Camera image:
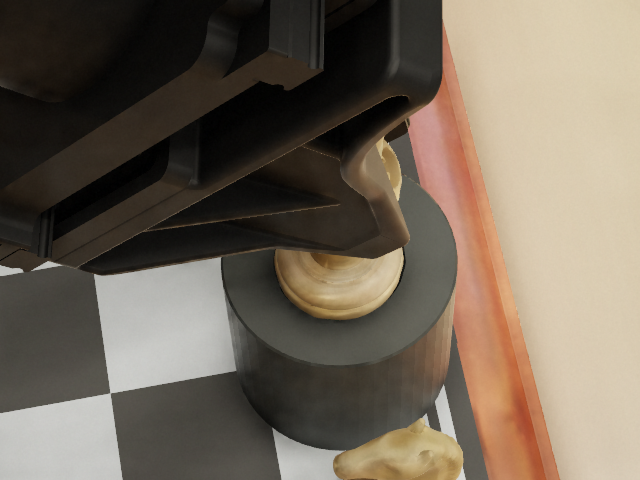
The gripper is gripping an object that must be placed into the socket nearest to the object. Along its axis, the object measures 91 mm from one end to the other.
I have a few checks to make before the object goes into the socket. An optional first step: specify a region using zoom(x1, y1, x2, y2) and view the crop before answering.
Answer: zoom(230, 170, 460, 400)
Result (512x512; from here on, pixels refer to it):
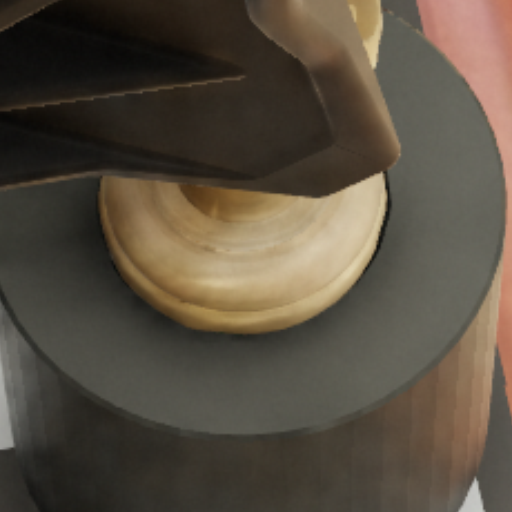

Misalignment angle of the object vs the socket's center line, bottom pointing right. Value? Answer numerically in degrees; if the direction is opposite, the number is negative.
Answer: -1

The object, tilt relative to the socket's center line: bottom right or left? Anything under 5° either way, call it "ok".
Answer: ok

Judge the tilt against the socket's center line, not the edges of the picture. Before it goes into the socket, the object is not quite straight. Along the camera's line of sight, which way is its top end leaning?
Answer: Toward the camera

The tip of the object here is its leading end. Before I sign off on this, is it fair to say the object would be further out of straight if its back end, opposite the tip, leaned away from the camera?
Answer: No

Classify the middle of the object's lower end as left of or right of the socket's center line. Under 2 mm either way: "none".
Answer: none

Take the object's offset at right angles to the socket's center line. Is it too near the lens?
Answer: Yes

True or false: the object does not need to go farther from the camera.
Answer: False
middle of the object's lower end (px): (241, 204)
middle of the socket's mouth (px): (242, 197)
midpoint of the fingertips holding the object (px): (364, 31)
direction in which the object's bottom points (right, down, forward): [0.00, 0.39, 0.92]
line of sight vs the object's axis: 22°
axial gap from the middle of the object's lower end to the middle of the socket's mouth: 1.5 mm
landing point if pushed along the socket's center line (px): (242, 211)
